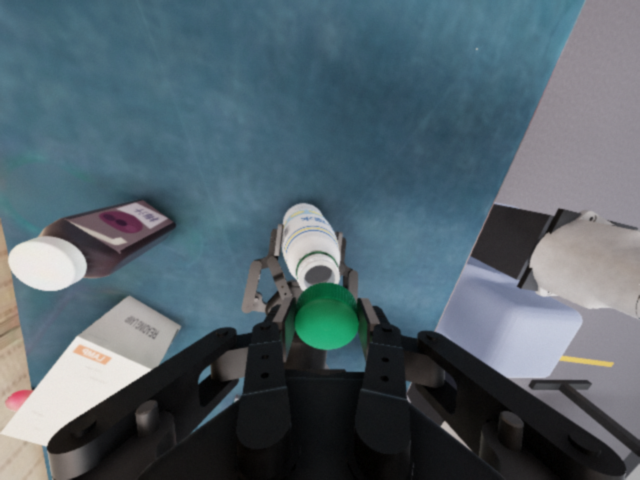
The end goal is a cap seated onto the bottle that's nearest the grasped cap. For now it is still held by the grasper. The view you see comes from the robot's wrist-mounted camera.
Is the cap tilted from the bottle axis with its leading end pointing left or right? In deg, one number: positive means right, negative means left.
+9.9

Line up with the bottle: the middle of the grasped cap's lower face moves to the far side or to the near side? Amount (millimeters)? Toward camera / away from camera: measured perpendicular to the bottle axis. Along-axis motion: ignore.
4 mm to the near side

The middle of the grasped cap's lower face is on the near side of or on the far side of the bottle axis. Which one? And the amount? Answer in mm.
4 mm to the far side
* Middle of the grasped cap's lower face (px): [326, 308]
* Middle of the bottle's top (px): [319, 279]
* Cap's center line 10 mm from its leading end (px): [326, 318]
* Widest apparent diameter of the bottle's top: 41 px
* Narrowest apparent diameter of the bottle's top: 36 px
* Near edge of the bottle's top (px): [314, 261]
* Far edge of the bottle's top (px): [324, 296]
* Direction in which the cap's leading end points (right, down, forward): [0.03, -0.35, 0.94]
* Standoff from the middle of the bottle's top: 34 mm
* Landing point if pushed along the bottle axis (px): [319, 283]
